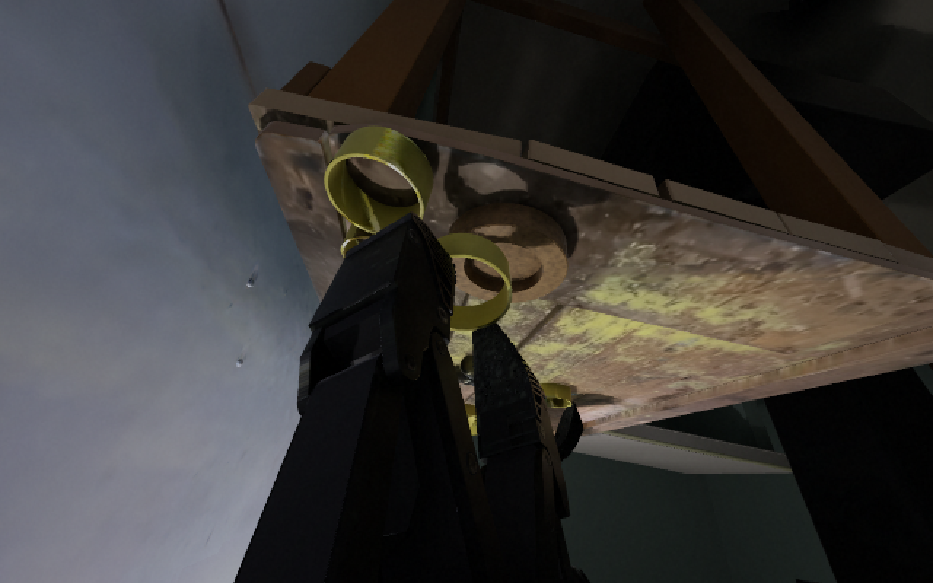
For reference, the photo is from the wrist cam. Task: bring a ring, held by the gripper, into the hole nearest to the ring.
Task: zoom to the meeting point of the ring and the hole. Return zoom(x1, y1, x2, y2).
zoom(290, 70, 580, 360)
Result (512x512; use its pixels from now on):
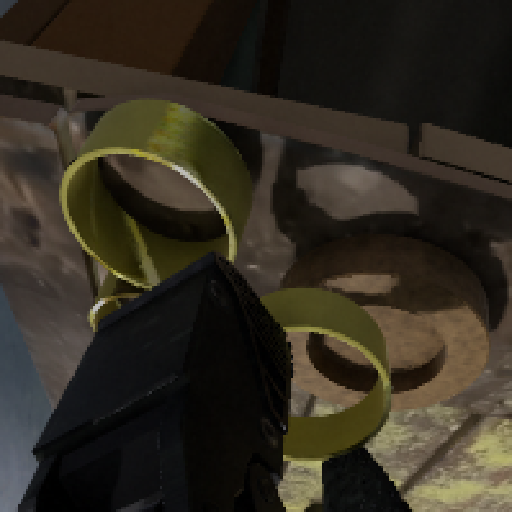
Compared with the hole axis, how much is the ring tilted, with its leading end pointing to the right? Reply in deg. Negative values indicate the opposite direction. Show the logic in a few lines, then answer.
Leading end at (307, 359)
20 mm back along its center line: (303, 401)
If it were straight, that would be at (297, 413)
The difference has a component of 4.6 px to the right
At about 3.42 px/mm, that's 4.6 / 3.42 = 1.3 mm
Its rear end leans asin(1.3 / 20) = 4° that way, so its leading end points to the left
=> -4
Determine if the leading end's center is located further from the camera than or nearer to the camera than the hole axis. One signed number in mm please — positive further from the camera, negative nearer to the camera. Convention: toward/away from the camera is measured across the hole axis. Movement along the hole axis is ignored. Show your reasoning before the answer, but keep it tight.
Leading end at (307, 359), hole at (375, 354)
Gap along the axis ≈ 22.5 mm
Pushed straight in, it lands at (316, 307)
Its miss has a component of 40.0 px nearer to the camera
Scale that way ≈ 1.81 px/mm
Offset = 40.0 / 1.81 = 22.1 mm
=> -22.1
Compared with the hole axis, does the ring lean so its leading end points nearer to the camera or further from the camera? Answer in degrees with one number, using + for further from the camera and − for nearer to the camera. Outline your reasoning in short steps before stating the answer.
If it were straight, the ring would be seen about 54° from end-on
It's seen about 37° from end-on
Its rear end leans 54 - 37 = 17° nearer to the camera, so its leading end points further from the camera
=> +17
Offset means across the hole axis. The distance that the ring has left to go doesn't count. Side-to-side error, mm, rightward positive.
-22.9 mm
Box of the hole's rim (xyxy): [306, 305, 446, 393]
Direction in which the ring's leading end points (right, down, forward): [0.05, -0.64, 0.77]
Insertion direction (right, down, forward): [0.13, -0.83, 0.54]
